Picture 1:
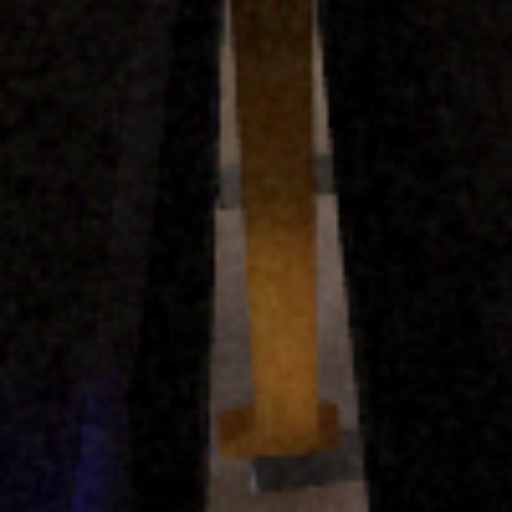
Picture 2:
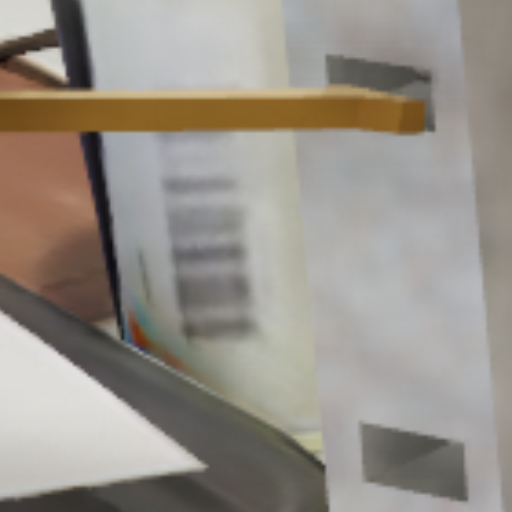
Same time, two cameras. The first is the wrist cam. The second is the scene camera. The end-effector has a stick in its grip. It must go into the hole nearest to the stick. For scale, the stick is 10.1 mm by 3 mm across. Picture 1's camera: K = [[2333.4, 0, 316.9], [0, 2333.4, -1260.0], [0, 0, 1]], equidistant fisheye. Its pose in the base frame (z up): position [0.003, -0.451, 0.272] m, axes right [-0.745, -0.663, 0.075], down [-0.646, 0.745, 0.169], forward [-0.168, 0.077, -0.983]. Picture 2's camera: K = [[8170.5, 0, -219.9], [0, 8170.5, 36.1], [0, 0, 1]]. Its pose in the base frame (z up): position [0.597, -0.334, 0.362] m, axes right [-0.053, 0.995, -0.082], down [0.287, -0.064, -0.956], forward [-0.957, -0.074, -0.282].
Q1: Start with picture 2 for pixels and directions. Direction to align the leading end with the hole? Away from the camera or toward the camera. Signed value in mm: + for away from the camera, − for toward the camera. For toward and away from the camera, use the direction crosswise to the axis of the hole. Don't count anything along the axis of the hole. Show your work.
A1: Picture 2: leading end at (386, 109), hole at (380, 92)
Picture 1: leading end at (280, 440), hole at (327, 458)
Let g be the gap along the axis, d the offset away from picture 2's camera, and s the offset downward in picture 2
s ≈ 1.6 mm
In picture 2 it looks 0.0 mm out along the axis: 0.71 g + 0.7 d = 0.0
In picture 1 it looks -3.5 mm across the axis (right is positive): 0.93 d - 0.37 s = -3.5
Solving: g = 3.1 mm, d = -3.1 mm
Final answer: +3.1
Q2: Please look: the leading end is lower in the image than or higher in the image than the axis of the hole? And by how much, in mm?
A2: Lower, 1.6 mm
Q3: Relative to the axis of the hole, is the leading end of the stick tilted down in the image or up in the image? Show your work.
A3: Leading end at (386, 109)
30 mm back along its center line: (144, 111)
If it were straight, that would be at (160, 198)
The difference has a component of 86.5 px up in the image
At about 11.39 px/mm, that's 86.5 / 11.39 = 7.6 mm
Its back end leans asin(7.6 / 30) = 15° that way, so its leading end points down in the image
Final answer: Down
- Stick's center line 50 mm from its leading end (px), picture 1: (266, 145)
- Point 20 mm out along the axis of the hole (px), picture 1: (302, 311)
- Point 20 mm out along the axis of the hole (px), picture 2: (231, 150)
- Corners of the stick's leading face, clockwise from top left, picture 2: (349, 85), (427, 101), (423, 134), (346, 118)
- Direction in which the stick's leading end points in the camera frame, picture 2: [0.76, 0.00, 0.65]
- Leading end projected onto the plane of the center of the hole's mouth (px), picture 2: (409, 100)
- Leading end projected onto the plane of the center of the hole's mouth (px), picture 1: (284, 461)
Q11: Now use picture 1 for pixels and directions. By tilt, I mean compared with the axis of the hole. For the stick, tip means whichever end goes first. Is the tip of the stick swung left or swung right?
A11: It's swung left.
